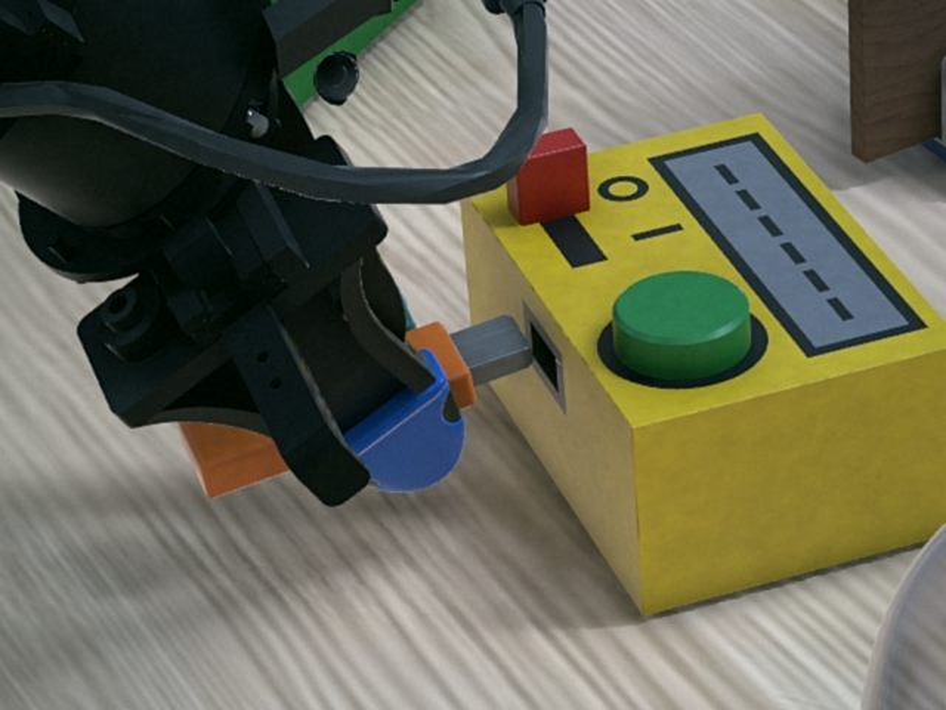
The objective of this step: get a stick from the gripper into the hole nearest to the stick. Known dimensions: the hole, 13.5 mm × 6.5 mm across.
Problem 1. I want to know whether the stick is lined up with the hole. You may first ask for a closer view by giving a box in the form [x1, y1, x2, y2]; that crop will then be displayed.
[370, 210, 580, 420]
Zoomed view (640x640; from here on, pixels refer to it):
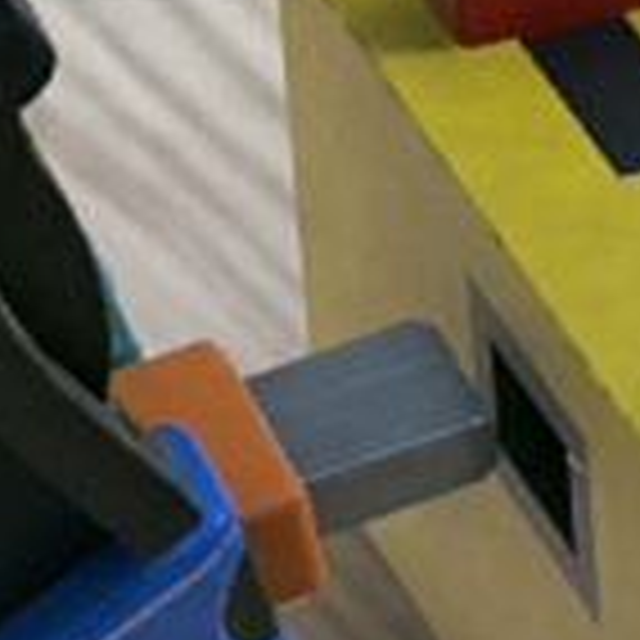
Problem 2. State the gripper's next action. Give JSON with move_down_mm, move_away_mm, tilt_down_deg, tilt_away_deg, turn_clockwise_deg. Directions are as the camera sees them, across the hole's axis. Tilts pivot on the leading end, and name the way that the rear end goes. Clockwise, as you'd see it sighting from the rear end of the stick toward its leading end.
{"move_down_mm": 4.6, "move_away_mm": 0.6, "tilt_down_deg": -6, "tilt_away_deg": -5, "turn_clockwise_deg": -6}
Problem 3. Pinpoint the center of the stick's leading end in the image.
(468, 391)
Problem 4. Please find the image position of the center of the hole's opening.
(532, 447)
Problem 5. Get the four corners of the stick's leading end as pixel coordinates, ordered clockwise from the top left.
(430, 308), (494, 413), (506, 475), (443, 370)
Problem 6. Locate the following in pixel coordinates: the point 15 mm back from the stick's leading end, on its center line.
(260, 466)
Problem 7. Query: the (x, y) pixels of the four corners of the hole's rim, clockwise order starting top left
(492, 346), (566, 452), (573, 549), (499, 442)
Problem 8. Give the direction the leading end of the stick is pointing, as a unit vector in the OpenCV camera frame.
[0.93, -0.33, 0.16]
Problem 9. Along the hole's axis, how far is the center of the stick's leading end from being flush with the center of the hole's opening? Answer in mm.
3.6 mm
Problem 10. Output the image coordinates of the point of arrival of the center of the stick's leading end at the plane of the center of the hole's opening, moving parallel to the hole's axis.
(518, 379)
